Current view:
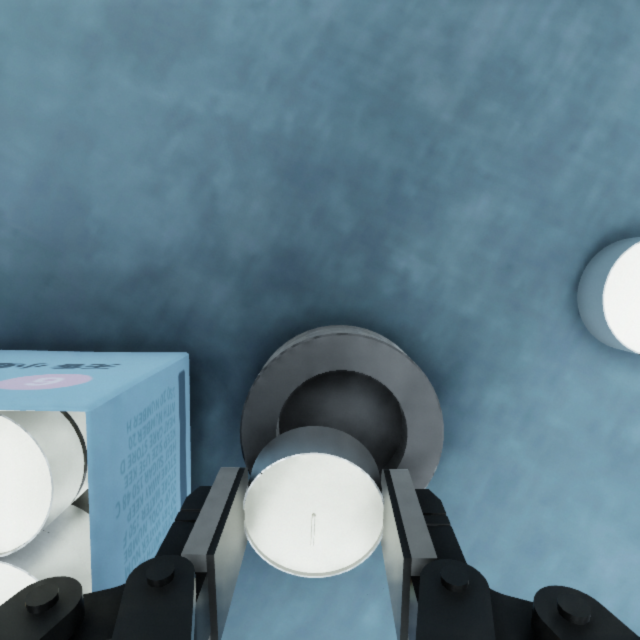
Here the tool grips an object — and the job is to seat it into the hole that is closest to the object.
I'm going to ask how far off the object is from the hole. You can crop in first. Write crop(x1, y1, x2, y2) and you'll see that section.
crop(170, 310, 490, 630)
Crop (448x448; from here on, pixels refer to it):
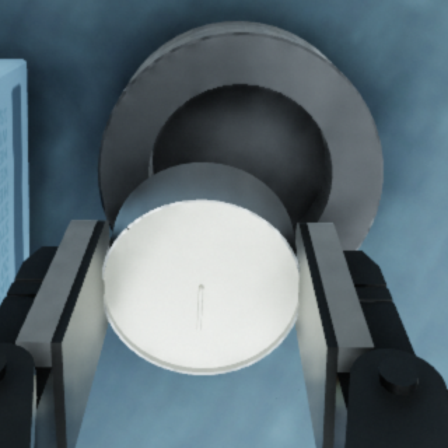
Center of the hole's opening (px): [240, 174]
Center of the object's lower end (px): [203, 243]
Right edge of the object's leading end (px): [294, 241]
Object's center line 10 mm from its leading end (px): [202, 273]
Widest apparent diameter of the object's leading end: 181 px
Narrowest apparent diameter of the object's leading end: 159 px
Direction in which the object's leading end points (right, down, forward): [0.02, -0.25, 0.97]
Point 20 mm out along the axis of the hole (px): [245, 211]
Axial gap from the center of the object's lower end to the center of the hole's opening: 5.9 mm
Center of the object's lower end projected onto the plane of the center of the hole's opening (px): [203, 231]
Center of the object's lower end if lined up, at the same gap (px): [241, 184]
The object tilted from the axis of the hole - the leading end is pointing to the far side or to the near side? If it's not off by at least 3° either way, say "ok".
Near side
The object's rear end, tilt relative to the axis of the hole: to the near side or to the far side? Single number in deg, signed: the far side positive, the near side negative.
9
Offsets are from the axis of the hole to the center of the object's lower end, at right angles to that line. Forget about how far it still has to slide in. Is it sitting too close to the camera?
No
